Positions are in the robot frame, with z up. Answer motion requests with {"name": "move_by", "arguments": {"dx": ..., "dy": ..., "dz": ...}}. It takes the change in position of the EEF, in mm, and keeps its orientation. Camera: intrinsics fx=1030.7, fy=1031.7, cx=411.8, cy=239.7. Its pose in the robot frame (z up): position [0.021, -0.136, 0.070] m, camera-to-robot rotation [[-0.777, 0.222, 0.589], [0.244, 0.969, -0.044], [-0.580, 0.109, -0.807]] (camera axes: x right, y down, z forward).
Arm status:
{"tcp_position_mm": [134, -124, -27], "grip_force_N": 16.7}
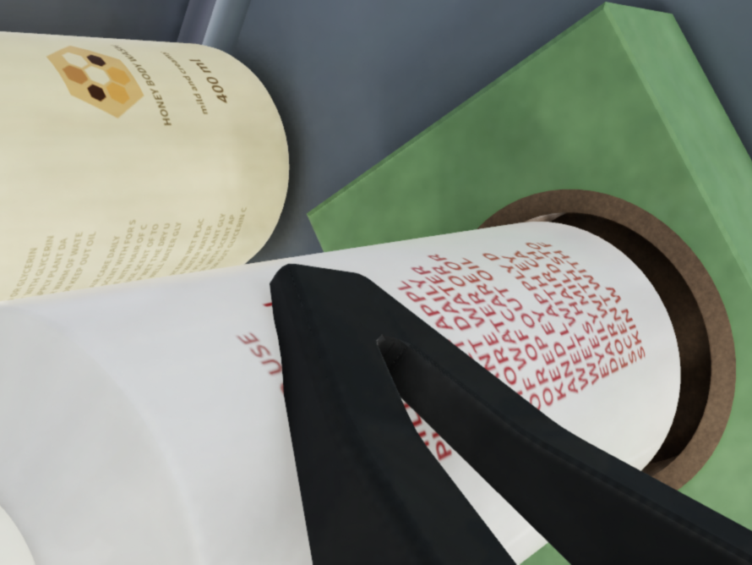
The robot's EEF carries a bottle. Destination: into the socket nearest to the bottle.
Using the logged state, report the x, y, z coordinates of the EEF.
[134, -124, -27]
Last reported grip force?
16.7 N
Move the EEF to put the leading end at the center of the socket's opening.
{"name": "move_by", "arguments": {"dx": -3, "dy": 0, "dz": -6}}
